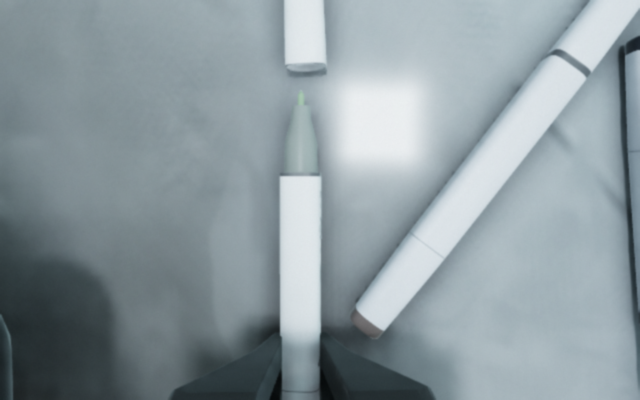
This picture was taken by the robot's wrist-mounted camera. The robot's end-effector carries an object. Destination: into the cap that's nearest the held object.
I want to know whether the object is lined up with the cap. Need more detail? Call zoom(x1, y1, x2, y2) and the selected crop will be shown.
zoom(210, 50, 350, 190)
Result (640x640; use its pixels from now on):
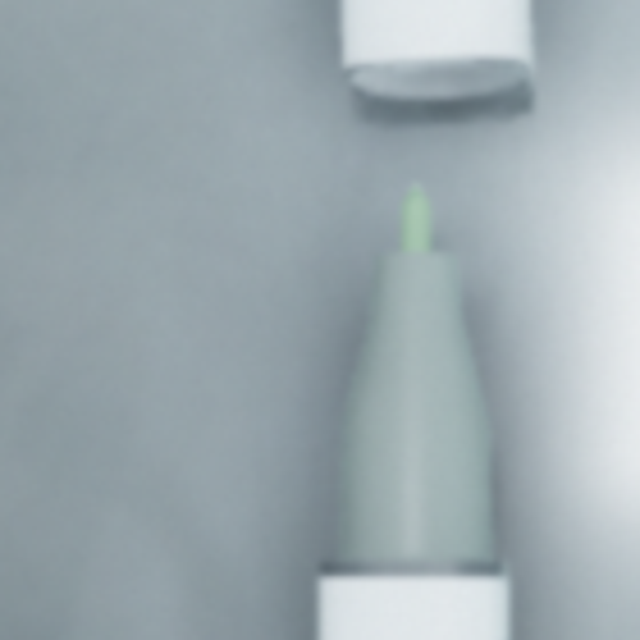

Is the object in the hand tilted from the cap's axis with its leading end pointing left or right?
Right

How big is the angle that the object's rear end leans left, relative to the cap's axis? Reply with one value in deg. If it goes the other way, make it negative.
2

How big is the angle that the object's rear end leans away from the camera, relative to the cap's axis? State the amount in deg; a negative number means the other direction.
0
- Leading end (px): (416, 180)
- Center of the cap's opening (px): (440, 81)
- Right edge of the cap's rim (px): (520, 79)
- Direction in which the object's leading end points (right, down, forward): [0.00, -1.00, -0.05]
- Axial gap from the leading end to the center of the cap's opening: 7.6 mm
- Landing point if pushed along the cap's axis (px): (412, 81)
